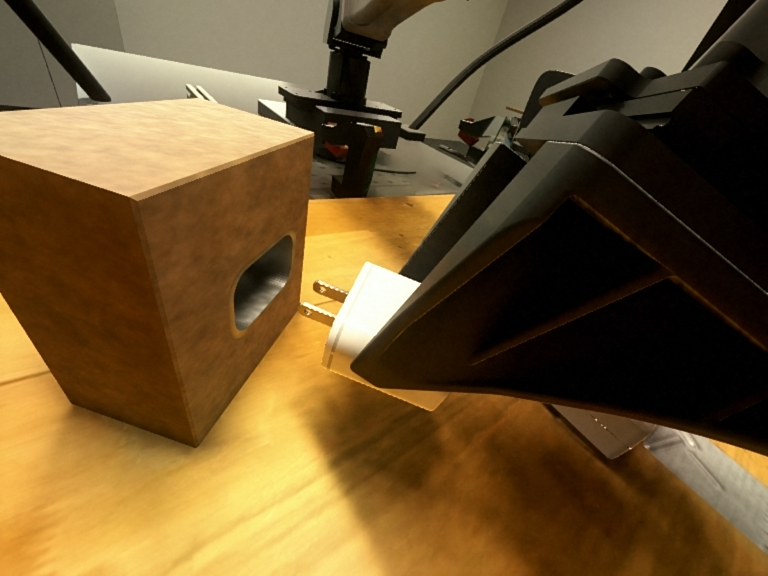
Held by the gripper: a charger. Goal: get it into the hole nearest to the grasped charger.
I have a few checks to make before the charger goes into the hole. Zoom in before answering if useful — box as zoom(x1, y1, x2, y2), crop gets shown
zoom(180, 100, 480, 400)
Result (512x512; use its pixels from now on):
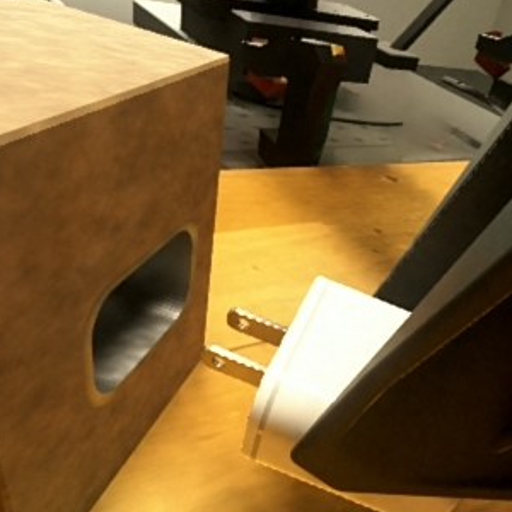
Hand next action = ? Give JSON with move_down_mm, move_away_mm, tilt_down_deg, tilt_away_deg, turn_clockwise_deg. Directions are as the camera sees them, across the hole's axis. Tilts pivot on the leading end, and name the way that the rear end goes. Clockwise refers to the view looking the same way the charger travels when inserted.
{"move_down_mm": -1.0, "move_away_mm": 5.2, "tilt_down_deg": -4, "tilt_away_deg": -2, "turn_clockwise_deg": 9}
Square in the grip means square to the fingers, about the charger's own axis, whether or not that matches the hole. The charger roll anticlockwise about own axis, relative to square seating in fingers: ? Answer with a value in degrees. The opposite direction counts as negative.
16
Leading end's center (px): [215, 333]
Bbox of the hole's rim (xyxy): [92, 230, 191, 393]
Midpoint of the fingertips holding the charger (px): [341, 401]
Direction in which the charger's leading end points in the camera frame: [-0.93, -0.37, 0.01]
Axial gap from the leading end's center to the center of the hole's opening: 18.5 mm
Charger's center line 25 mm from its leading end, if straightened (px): [321, 368]
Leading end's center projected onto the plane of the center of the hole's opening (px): [138, 308]
